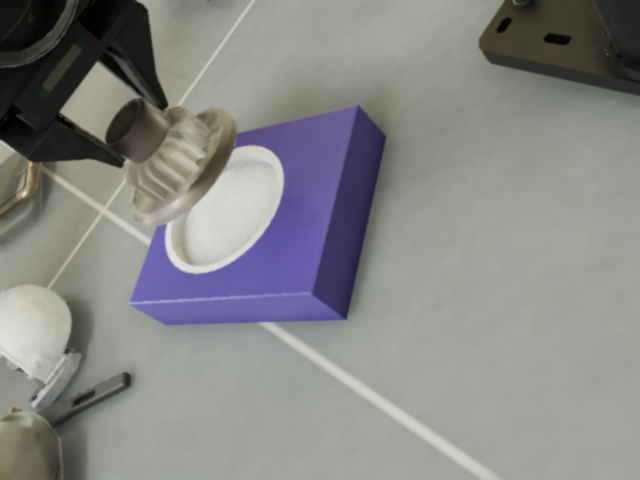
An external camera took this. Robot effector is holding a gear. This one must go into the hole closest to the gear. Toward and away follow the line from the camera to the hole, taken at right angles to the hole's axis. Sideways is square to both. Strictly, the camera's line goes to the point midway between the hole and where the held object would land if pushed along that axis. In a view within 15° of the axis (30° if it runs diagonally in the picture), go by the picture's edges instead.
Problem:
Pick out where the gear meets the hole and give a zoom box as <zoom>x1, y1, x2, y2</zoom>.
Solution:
<zoom>50, 20, 340, 310</zoom>
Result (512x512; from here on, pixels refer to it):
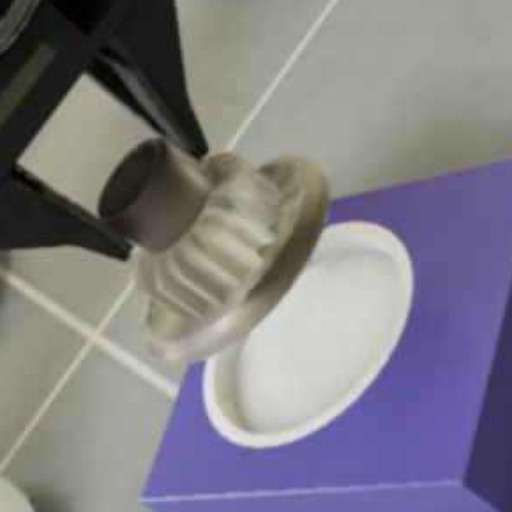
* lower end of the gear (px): (241, 264)
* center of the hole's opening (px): (303, 330)
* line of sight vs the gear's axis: 66°
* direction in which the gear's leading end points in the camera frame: [0.63, 0.52, 0.58]
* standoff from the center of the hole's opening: 40.1 mm
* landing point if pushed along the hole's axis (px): (321, 327)
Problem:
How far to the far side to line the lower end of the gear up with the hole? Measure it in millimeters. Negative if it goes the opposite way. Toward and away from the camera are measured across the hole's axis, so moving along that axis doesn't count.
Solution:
+7.2
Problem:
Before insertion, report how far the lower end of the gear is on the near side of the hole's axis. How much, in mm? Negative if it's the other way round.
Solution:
+7.2
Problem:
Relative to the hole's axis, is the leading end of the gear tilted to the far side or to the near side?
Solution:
near side
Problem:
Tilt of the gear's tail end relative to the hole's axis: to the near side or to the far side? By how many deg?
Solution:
far side, 8°
